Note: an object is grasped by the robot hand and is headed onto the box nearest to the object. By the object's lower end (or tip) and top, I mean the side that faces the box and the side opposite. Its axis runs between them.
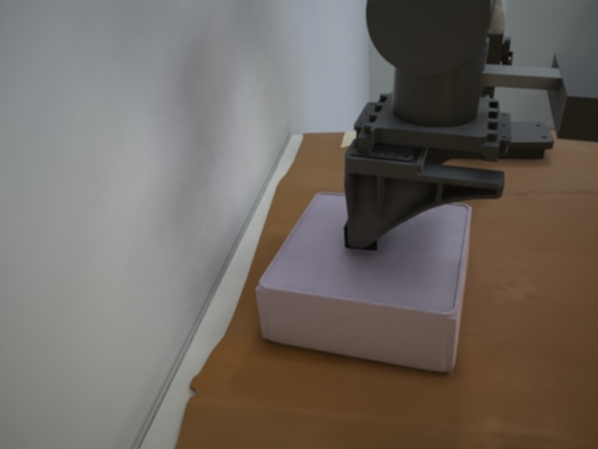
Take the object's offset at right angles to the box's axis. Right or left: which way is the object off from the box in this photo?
It's off to the left.
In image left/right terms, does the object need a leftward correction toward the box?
No
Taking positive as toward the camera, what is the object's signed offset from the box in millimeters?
-8 mm
